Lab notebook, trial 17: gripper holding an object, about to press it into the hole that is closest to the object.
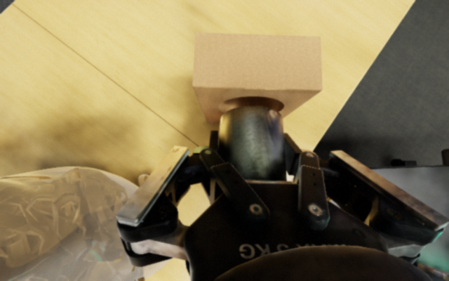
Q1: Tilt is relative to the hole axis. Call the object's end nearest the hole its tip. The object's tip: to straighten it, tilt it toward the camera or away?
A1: Toward, by 7°.
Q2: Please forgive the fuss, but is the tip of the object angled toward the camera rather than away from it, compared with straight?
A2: No
